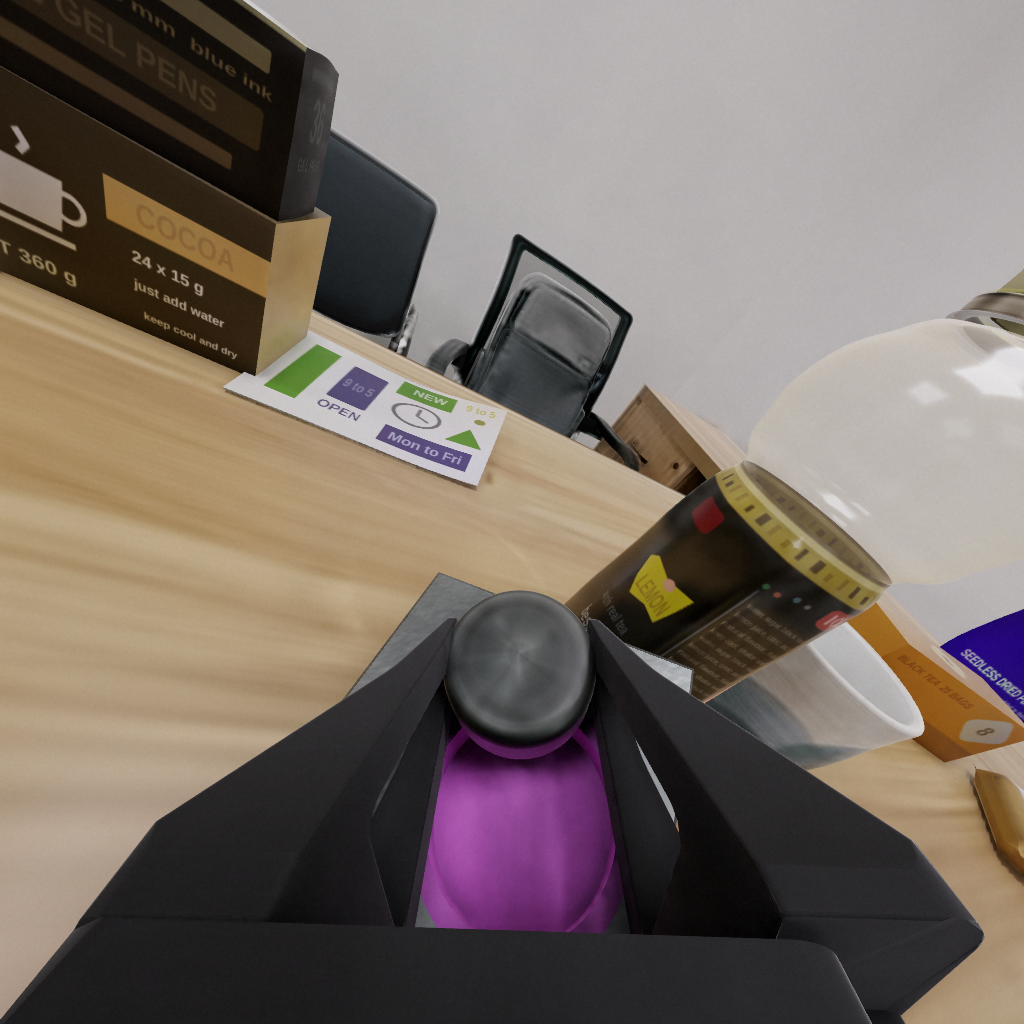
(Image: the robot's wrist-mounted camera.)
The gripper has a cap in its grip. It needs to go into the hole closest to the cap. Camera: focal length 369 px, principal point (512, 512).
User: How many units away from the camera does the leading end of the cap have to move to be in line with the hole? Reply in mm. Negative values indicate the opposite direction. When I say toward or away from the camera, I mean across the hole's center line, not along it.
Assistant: -29.4
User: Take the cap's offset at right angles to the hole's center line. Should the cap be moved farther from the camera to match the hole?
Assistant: No
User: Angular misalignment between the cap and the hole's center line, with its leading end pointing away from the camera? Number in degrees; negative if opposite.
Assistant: 5
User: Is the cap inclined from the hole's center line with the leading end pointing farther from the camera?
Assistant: Yes
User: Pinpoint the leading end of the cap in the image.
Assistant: (519, 676)
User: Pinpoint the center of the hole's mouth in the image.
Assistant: (520, 802)
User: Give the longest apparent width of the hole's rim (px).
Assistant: 245
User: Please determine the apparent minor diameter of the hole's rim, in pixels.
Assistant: 191
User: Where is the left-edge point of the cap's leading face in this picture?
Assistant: (449, 682)
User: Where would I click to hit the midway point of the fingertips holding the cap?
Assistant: (522, 634)
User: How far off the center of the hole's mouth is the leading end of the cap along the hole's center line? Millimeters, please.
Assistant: Can't tell exactly from nearly end-on: probably 0 to 6 mm. A side view would help.
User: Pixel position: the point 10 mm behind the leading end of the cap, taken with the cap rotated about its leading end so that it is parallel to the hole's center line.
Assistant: (518, 661)
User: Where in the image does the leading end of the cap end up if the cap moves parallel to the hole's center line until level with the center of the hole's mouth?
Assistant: (519, 681)
